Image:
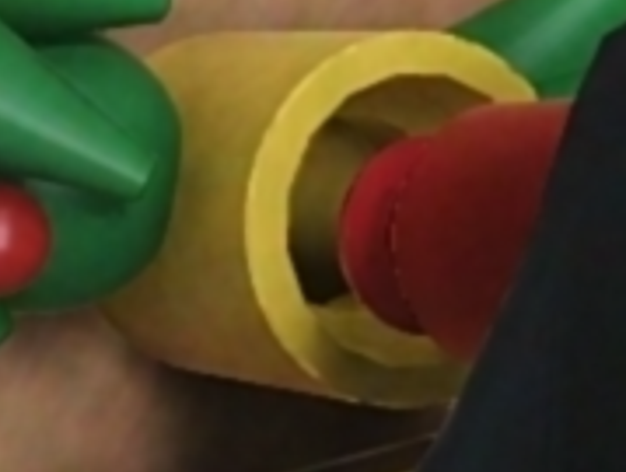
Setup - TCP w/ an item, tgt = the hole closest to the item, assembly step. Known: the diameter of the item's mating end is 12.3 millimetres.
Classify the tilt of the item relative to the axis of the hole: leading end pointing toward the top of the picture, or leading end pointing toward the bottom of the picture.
down
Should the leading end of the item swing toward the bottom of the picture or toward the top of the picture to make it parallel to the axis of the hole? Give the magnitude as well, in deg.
up, 3°
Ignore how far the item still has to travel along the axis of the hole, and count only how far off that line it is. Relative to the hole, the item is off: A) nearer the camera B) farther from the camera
A
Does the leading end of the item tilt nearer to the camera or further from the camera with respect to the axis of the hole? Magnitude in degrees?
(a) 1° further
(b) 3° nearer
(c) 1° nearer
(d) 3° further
b
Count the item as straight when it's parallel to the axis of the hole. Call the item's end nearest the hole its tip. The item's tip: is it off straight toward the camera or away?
Toward, by 3°.
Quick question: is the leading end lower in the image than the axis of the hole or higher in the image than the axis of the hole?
lower
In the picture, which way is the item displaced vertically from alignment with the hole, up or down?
Down
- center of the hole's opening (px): x=417, y=219
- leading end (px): x=412, y=235
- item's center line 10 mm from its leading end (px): x=504, y=236
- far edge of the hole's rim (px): x=541, y=230
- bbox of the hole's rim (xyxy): [288, 74, 541, 365]
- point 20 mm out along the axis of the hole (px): x=588, y=234
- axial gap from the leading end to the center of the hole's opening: 4.3 mm
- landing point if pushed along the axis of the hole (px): x=378, y=231
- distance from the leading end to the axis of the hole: 2.9 mm
